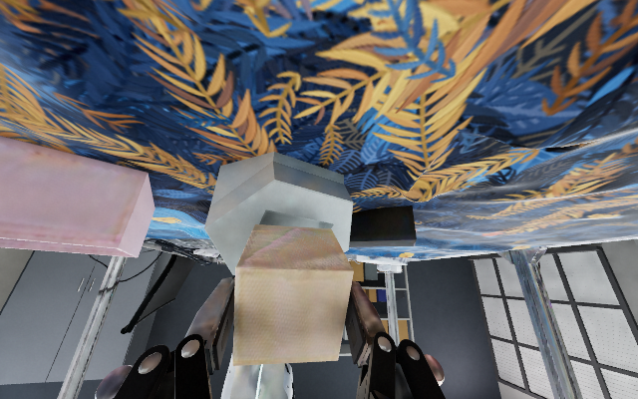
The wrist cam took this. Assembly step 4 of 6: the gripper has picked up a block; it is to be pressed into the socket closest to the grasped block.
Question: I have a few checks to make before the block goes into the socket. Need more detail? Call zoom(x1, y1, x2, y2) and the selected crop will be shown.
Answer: zoom(170, 150, 390, 370)
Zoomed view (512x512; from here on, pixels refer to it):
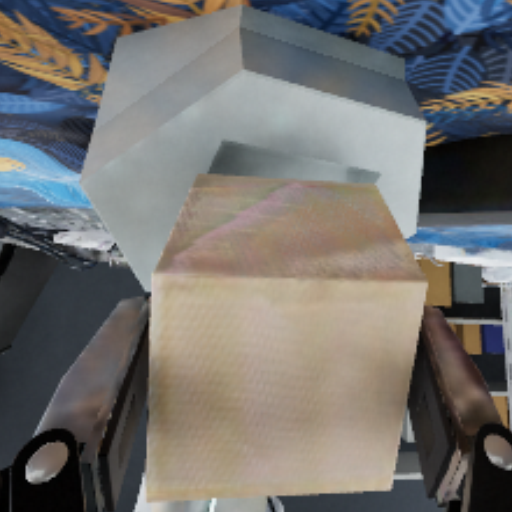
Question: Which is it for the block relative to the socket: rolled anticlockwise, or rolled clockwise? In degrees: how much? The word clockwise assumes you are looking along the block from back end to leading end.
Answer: 16.1 deg anticlockwise
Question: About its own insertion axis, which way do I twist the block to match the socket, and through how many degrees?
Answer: Clockwise, through 16.1 degrees.
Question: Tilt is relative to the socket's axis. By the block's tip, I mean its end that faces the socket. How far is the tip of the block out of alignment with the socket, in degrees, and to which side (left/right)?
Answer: 3.4 degrees, right
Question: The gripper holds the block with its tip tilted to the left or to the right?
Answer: The tip is tilted to the right.
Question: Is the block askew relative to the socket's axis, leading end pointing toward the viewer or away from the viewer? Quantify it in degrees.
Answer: 26.1 deg away
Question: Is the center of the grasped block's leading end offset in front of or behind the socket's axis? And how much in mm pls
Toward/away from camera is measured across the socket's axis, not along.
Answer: 0 mm
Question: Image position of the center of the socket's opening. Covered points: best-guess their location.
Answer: (275, 213)
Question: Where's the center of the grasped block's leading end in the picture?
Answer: (281, 259)
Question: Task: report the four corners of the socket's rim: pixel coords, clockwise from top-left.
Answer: (222, 139), (382, 173), (313, 267), (170, 254)
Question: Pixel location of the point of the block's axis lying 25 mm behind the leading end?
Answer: (282, 304)
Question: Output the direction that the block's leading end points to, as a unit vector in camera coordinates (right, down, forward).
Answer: [-0.14, -0.24, 0.96]
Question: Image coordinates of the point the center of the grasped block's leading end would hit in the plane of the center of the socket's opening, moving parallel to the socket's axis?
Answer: (275, 214)
